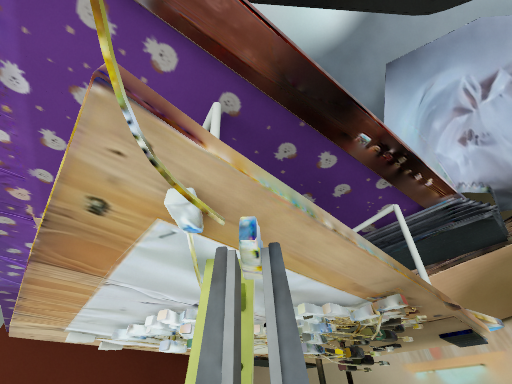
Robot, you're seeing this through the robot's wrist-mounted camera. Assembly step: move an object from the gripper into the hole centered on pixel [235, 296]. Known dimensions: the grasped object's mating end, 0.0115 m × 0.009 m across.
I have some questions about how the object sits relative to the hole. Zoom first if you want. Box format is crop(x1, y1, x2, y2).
crop(130, 160, 310, 340)
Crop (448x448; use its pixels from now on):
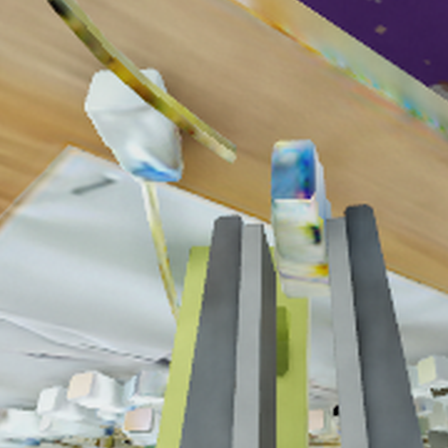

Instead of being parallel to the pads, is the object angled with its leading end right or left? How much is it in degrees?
1 degree left

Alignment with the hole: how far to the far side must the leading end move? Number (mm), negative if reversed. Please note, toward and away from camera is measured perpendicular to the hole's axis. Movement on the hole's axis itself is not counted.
4.4

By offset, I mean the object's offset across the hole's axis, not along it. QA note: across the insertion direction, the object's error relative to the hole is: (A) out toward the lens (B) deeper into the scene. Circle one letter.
A

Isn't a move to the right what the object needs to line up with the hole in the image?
No

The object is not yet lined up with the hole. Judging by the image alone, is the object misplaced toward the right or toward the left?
Toward the right

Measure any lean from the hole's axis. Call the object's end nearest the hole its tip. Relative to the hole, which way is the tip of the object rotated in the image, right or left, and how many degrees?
Right, 3 degrees

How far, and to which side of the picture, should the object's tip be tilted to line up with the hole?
3° to the left

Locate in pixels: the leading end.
(309, 266)

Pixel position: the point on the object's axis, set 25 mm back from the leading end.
(296, 190)

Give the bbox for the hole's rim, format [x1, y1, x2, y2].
[229, 306, 291, 377]

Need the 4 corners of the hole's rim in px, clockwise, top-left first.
(236, 306), (291, 307), (288, 377), (229, 376)

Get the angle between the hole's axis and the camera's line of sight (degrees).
20

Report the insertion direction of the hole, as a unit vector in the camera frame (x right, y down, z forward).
[0.01, 0.69, 0.72]

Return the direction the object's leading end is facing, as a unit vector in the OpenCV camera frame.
[0.07, 0.68, 0.73]

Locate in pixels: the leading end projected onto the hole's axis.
(242, 253)

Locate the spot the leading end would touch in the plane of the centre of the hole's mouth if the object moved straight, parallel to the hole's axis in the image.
(311, 351)
